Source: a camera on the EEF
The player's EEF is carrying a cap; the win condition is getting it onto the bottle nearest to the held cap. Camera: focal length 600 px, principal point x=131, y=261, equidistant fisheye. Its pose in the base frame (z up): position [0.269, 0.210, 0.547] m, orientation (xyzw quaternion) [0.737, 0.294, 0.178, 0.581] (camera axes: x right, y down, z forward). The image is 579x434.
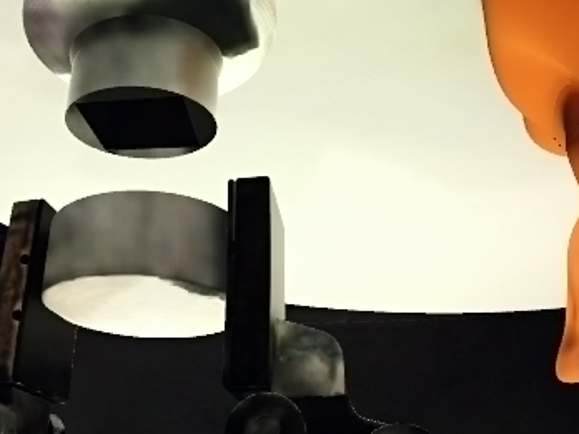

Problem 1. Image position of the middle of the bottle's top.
x=140, y=126
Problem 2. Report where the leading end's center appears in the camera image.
x=149, y=237
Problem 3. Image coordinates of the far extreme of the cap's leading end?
x=145, y=272
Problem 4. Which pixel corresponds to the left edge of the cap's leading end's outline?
x=51, y=230
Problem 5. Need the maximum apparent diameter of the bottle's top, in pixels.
153
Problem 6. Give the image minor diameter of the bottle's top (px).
72
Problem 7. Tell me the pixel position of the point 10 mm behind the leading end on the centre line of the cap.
x=145, y=285
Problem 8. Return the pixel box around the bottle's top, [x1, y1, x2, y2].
[64, 86, 216, 159]
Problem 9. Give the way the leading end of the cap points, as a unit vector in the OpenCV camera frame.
[0.08, -0.93, 0.37]
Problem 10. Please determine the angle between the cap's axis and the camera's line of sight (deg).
66
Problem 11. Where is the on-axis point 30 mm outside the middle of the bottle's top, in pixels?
x=128, y=270
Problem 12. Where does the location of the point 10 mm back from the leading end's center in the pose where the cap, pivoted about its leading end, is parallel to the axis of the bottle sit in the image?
x=145, y=286
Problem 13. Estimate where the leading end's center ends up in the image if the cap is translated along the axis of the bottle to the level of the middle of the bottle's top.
x=156, y=141
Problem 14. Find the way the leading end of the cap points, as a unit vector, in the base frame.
[0.07, -0.09, -0.99]
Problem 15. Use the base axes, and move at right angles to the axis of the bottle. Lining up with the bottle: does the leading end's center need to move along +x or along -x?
-x
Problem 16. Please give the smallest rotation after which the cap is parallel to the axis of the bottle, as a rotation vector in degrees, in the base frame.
[5, 4, 0]
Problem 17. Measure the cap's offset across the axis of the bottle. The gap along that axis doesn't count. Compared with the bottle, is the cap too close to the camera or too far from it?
Too far
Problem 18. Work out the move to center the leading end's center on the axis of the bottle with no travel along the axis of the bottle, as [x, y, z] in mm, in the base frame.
[-6.5, 2.4, 0.0]
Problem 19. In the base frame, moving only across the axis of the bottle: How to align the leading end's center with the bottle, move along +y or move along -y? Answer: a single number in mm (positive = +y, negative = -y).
2.4
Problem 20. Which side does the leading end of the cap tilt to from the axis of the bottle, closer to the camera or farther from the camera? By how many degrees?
6° farther
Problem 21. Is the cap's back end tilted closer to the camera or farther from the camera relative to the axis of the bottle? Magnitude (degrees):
6° closer
